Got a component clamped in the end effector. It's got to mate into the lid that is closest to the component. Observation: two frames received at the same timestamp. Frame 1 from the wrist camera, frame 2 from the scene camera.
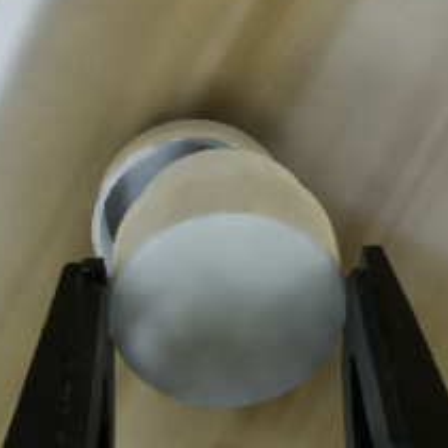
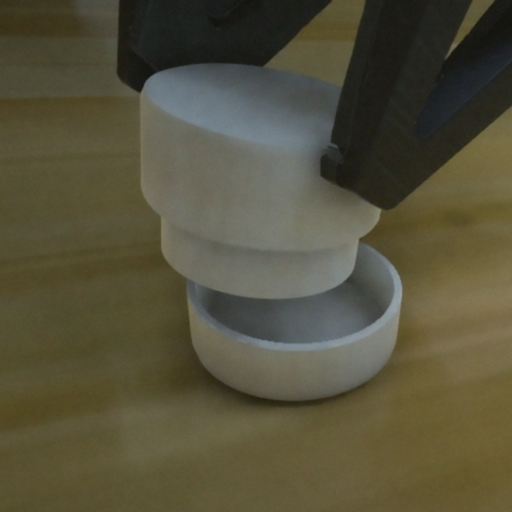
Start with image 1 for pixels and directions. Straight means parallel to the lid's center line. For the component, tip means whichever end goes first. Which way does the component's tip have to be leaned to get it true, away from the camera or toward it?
Away

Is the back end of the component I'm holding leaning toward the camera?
No.

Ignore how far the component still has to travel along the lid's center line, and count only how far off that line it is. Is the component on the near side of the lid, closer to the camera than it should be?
Yes

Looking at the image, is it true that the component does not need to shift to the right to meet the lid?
Yes

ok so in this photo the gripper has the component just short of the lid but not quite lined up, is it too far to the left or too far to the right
too far to the right

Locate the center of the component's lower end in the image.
[224, 228]

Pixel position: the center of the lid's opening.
[193, 232]

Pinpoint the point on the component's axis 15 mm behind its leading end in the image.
[226, 280]

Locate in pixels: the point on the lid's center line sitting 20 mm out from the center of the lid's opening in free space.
[193, 288]

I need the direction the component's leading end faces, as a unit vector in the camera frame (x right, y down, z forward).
[-0.11, -0.43, 0.89]

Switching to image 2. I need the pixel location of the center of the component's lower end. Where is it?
[262, 249]

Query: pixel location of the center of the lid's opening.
[298, 281]

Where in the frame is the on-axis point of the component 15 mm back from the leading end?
[270, 160]

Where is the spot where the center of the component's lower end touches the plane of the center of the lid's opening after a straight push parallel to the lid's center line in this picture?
[263, 275]

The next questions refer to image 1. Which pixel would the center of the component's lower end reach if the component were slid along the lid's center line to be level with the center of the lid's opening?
[223, 215]

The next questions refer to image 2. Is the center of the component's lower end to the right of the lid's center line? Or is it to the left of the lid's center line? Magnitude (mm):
6 mm left

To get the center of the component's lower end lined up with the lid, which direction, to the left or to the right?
Right
